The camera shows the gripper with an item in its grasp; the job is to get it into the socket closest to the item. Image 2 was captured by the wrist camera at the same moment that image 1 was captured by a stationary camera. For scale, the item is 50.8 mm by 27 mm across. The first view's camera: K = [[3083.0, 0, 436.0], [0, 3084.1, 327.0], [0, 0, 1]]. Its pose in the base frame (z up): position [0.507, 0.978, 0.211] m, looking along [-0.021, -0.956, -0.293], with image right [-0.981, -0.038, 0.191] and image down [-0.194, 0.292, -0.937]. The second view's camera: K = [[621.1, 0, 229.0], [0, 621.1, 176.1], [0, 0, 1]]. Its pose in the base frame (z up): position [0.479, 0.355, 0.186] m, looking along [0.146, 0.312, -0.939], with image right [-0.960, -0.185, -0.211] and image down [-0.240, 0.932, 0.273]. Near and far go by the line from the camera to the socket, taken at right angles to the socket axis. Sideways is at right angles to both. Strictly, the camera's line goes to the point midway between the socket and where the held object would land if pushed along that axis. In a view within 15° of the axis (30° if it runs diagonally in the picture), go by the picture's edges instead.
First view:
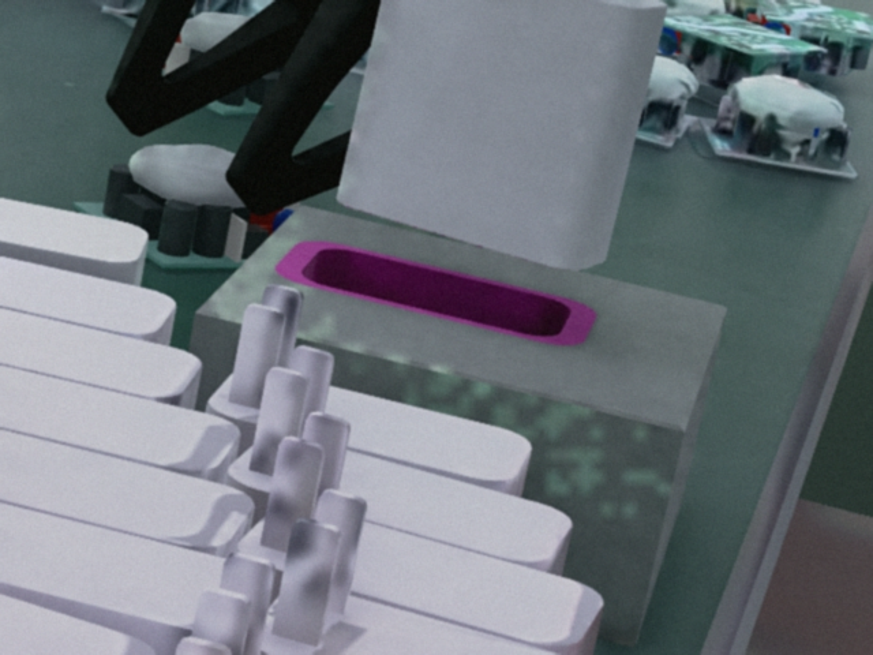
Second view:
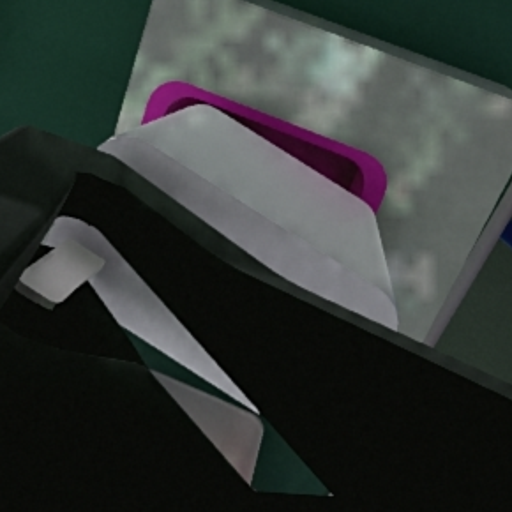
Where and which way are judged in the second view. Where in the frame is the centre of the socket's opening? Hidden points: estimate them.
(251, 179)

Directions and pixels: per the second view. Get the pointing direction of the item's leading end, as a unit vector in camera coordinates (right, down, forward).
[0.16, -0.20, 0.97]

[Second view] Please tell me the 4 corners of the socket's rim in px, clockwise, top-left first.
(172, 88), (373, 167), (329, 267), (140, 189)

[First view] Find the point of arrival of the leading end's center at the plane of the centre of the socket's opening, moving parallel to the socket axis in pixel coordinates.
(457, 297)

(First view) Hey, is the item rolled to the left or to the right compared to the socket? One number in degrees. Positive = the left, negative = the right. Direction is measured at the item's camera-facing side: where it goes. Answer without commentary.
11.0

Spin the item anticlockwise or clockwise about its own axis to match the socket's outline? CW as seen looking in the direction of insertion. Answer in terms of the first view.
Anticlockwise

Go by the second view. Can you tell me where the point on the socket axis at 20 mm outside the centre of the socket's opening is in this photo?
(235, 204)

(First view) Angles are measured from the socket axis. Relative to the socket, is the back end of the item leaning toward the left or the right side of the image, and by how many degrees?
Toward the right side, 1.6 degrees

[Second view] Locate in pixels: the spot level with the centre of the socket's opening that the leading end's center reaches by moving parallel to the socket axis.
(266, 186)

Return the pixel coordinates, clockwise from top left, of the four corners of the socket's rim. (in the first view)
(325, 244), (575, 304), (555, 341), (294, 278)

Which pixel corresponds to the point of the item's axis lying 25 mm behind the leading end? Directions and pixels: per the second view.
(240, 236)

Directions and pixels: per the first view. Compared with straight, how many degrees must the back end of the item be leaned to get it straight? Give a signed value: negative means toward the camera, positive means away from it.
-5.0°

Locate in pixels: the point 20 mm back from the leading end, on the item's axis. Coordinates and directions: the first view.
(494, 130)

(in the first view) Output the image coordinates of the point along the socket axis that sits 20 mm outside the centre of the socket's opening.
(457, 193)

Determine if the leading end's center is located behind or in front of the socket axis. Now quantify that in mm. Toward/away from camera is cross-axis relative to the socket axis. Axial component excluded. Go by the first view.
0.9 mm in front

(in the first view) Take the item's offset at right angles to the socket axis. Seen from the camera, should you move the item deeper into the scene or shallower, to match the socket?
Deeper

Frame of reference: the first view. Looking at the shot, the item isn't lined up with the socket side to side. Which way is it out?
Right

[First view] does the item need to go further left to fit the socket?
yes

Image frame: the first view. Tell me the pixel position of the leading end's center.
(470, 230)

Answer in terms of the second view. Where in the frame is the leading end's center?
(257, 204)

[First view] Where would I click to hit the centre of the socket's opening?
(437, 291)

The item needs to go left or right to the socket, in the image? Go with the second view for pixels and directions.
Left

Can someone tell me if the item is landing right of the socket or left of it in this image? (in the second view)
It's landing right of it.
